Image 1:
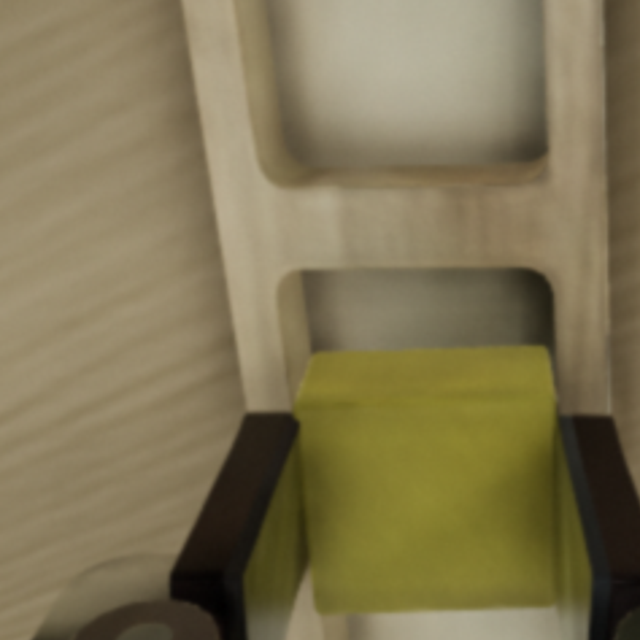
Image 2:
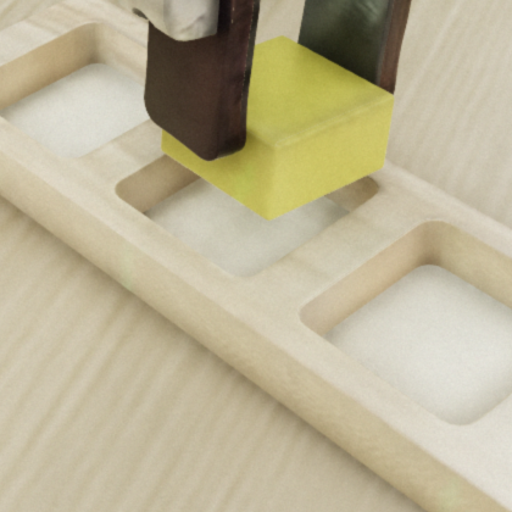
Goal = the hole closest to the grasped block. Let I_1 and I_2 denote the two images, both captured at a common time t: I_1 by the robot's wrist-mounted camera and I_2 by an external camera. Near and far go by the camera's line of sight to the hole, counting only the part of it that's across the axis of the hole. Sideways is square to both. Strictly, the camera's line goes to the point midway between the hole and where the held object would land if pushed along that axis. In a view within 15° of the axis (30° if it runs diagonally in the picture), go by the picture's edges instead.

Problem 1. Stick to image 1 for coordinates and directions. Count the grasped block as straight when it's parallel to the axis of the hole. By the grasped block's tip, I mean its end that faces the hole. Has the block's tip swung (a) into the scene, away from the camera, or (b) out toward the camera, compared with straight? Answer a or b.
a

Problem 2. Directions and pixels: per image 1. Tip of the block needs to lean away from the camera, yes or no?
No

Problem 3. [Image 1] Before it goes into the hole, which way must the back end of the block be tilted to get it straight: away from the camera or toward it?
The back end must be tilted 4° away from the camera.

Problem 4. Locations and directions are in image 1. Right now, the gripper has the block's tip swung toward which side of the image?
Left

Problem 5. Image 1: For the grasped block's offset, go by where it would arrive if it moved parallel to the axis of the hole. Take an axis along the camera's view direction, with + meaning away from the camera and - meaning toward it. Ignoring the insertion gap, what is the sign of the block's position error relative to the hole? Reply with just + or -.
+

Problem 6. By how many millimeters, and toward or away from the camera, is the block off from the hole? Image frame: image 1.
2.8 mm away from the camera.

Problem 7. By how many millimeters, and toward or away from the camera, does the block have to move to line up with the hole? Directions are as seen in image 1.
2.8 mm toward the camera.

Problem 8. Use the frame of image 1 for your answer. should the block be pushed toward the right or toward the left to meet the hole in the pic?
toward the left

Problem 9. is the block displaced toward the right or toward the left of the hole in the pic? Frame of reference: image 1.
toward the right

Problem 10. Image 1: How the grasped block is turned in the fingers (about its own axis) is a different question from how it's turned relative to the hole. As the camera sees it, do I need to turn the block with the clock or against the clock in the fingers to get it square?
with
